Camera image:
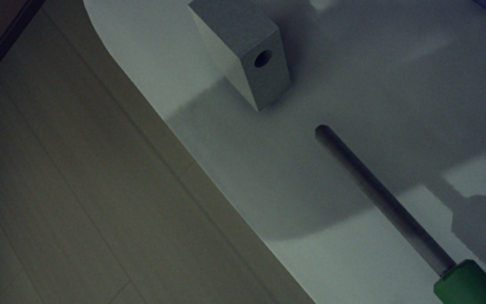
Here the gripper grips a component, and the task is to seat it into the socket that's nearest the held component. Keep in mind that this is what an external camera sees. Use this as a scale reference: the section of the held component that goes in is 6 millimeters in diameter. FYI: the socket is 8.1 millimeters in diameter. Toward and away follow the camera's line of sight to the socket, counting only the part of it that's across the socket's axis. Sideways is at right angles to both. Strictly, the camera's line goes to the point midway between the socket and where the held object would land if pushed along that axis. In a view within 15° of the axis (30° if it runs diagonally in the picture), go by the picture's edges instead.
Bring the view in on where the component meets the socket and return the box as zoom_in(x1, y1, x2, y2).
zoom_in(190, 10, 390, 210)
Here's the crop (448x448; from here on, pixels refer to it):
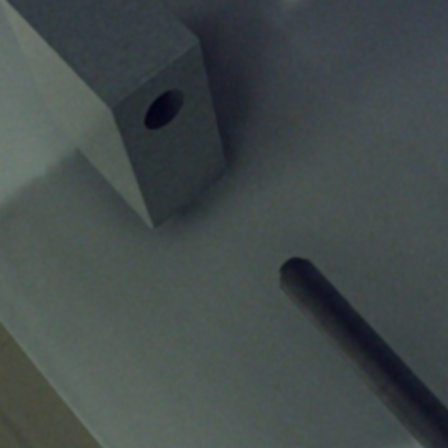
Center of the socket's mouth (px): (164, 109)
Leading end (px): (287, 265)
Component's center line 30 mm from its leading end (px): (421, 412)
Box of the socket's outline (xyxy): [144, 88, 184, 129]
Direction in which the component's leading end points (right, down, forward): [-0.55, -0.70, 0.47]
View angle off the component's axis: 66 degrees
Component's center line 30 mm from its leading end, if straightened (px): (427, 410)
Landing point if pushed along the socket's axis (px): (150, 124)

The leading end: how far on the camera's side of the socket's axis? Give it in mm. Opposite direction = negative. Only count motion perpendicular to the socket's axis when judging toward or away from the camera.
-0.3

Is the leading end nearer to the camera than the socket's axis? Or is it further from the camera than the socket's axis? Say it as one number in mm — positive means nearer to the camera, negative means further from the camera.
-0.3

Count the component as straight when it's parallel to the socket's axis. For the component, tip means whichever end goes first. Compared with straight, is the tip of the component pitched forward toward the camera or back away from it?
The tip is pitched back away from the camera.

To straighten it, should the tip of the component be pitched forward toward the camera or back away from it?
The tip should be pitched forward toward the camera.

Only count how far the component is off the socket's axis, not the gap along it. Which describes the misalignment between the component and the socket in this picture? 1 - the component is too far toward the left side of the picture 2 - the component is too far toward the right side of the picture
1

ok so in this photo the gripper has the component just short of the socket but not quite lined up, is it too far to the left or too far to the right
too far to the left
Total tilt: 3 degrees
